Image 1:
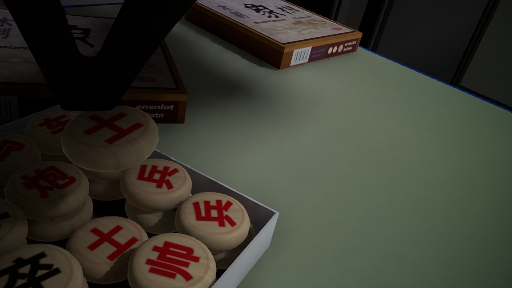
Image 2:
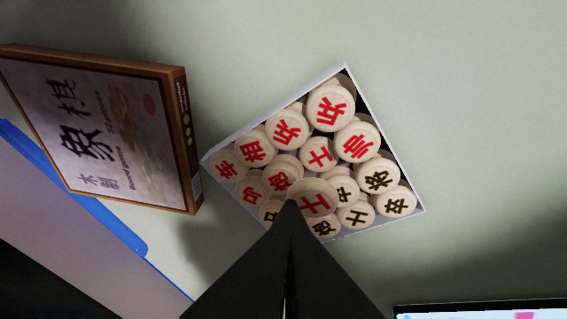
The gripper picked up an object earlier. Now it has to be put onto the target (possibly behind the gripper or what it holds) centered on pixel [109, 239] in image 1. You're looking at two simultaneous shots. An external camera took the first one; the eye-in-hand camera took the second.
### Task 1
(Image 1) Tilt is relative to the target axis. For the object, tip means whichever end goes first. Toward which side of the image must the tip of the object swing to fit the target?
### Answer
Left
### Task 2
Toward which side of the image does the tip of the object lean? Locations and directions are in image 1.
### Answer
Right
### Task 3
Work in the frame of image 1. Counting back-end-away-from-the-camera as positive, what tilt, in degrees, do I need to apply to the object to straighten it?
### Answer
2 degrees
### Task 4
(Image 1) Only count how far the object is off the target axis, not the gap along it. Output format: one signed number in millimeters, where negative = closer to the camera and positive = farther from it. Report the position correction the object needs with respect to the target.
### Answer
-2.6
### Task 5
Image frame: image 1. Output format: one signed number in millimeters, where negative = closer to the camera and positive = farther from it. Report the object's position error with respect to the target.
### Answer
2.6
